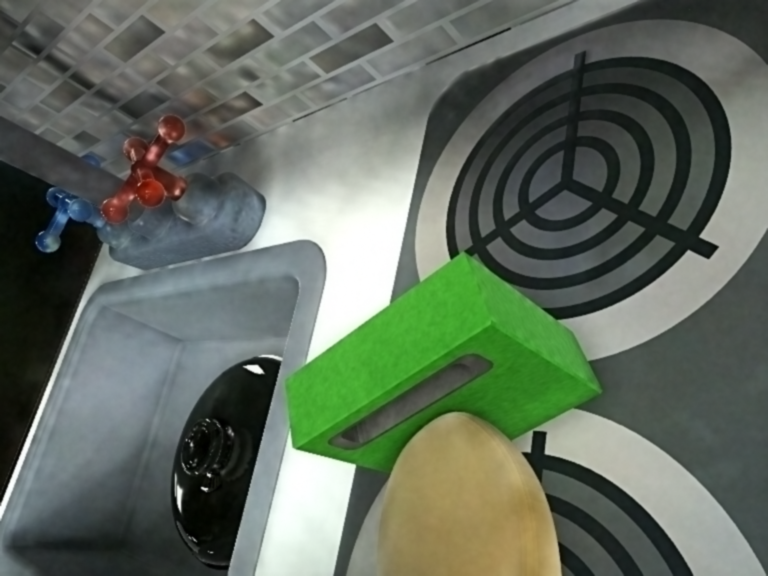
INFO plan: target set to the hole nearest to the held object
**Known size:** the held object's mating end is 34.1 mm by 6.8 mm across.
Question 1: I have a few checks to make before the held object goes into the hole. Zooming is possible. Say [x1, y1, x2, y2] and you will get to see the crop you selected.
[290, 266, 600, 576]
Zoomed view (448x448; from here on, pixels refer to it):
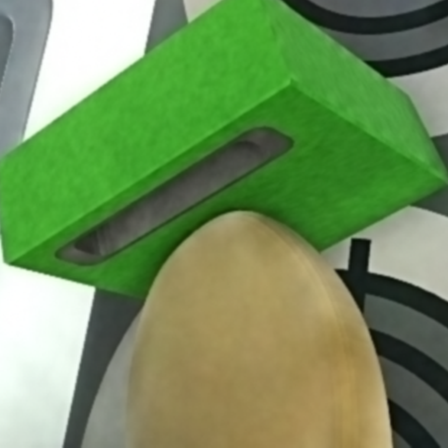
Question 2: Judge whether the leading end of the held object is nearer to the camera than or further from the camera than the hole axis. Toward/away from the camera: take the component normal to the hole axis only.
Further
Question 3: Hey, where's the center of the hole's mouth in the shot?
(168, 202)
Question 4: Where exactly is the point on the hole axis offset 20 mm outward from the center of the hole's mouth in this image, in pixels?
(201, 325)
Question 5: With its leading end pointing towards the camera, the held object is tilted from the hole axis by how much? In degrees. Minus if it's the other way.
-9
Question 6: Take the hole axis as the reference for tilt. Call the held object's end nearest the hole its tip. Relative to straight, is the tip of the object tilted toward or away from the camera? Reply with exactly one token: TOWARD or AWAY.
AWAY
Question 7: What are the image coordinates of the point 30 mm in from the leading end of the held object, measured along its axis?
(246, 411)
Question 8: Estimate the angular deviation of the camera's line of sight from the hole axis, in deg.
63°
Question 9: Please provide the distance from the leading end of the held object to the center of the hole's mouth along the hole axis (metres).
0.0014 m
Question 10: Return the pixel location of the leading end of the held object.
(202, 233)
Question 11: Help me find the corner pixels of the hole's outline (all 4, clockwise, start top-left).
(67, 247), (243, 137), (277, 154), (104, 257)
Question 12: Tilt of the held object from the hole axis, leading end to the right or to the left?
Right
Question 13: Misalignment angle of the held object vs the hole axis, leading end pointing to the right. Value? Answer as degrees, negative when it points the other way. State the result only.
2
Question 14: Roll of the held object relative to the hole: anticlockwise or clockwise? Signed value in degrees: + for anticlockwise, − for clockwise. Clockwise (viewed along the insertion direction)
7
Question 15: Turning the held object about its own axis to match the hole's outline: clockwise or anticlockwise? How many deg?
Clockwise, 7°
